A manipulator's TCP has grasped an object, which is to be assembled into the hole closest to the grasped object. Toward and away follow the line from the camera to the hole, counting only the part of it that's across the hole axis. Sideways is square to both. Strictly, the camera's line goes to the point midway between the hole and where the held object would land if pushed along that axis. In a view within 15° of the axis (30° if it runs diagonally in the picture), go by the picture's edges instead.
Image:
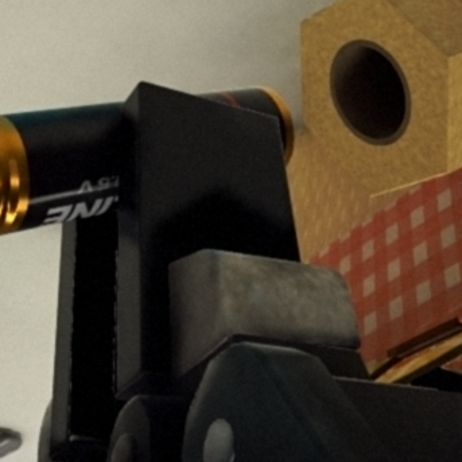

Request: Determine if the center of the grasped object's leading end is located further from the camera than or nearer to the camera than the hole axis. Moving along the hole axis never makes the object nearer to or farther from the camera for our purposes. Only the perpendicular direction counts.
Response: nearer
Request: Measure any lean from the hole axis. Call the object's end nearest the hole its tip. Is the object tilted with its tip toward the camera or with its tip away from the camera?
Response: It's tilted 5° with its tip away from the camera.
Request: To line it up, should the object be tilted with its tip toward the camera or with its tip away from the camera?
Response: Tilt it 5° with its tip toward the camera.
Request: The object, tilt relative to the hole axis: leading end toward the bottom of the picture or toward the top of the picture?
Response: down
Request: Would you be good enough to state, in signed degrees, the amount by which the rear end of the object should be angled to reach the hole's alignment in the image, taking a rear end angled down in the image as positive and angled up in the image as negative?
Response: +8°
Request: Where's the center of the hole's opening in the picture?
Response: (368, 92)
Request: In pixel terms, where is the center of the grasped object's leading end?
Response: (266, 131)
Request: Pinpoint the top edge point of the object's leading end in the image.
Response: (255, 87)
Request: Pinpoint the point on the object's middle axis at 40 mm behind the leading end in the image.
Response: (30, 169)
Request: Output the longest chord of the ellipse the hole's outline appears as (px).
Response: 96 px
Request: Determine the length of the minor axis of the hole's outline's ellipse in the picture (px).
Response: 67 px
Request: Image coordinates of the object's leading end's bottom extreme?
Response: (277, 176)
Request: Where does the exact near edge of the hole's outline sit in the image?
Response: (401, 80)
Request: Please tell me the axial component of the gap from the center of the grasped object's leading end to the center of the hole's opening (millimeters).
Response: 28.2 mm
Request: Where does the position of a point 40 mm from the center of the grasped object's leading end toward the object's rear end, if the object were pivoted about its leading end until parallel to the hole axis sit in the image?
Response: (30, 219)
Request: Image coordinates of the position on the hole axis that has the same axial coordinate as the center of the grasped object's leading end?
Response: (251, 136)
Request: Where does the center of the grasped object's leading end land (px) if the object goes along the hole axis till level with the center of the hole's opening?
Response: (383, 87)
